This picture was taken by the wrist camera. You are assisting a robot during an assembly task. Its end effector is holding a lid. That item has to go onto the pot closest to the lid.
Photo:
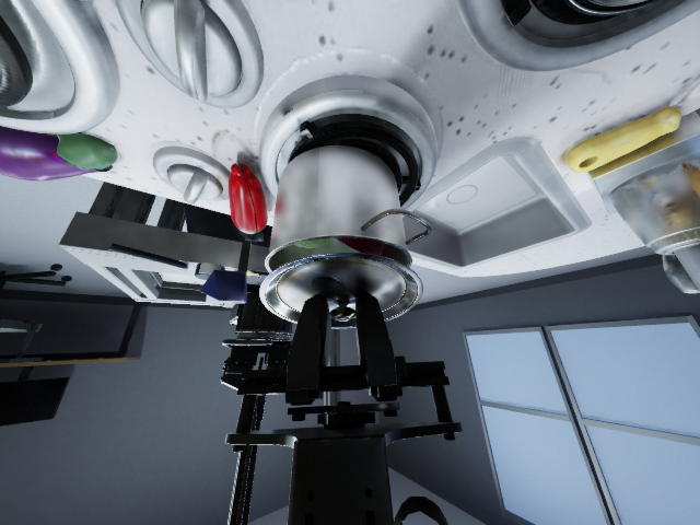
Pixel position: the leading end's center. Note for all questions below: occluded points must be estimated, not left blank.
(342, 294)

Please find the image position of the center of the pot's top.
(339, 270)

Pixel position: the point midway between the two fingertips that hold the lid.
(342, 300)

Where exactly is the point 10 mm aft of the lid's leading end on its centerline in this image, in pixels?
(342, 308)

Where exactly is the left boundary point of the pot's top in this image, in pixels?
(267, 272)

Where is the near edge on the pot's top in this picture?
(338, 236)

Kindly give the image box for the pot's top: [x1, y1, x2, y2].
[264, 236, 411, 288]

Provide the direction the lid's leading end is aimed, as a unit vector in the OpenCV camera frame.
[-0.04, -0.81, 0.59]

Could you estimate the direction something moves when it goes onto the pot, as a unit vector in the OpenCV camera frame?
[-0.03, -0.93, 0.37]

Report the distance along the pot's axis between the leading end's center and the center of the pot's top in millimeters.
15.8 mm

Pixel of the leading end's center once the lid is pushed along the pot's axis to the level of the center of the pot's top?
(342, 270)

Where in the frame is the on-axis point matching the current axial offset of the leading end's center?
(340, 294)

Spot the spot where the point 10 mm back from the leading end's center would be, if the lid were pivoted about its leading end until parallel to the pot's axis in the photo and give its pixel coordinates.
(342, 310)

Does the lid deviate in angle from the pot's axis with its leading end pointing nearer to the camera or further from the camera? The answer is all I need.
Further

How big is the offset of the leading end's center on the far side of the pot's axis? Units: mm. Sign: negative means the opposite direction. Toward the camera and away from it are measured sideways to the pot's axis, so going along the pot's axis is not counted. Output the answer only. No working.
+0.3

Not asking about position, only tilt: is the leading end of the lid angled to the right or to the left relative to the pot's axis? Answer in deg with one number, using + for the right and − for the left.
0
